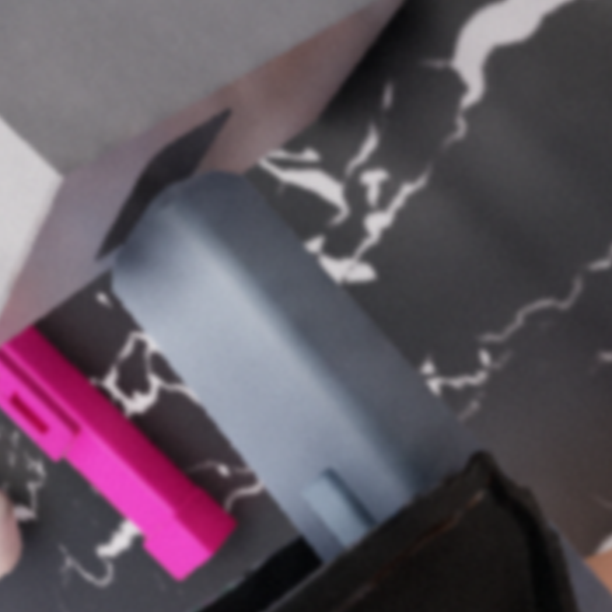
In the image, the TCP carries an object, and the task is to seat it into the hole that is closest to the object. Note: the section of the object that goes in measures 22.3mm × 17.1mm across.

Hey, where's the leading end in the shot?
(165, 216)
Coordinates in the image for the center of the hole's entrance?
(161, 186)
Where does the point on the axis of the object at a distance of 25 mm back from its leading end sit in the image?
(273, 347)
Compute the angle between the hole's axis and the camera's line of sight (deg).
76.9
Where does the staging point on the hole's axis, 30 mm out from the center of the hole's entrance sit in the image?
(324, 341)
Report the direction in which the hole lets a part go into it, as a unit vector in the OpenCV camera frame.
[-0.72, -0.69, 0.07]
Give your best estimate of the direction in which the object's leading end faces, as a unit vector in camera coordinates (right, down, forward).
[-0.63, -0.75, 0.18]
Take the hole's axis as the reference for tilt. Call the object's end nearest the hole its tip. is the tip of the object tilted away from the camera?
yes
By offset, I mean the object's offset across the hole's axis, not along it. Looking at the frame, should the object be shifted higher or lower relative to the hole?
Higher
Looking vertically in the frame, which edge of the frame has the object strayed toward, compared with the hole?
The bottom edge
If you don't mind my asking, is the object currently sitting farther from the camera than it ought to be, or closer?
farther
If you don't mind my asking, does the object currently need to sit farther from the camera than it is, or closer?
closer
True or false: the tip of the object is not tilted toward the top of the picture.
False
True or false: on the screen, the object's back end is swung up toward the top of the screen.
False
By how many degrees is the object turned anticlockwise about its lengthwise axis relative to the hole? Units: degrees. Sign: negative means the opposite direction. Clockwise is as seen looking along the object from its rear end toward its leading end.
-4.3
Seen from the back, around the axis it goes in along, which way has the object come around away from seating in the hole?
Clockwise
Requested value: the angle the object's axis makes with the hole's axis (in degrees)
9.1
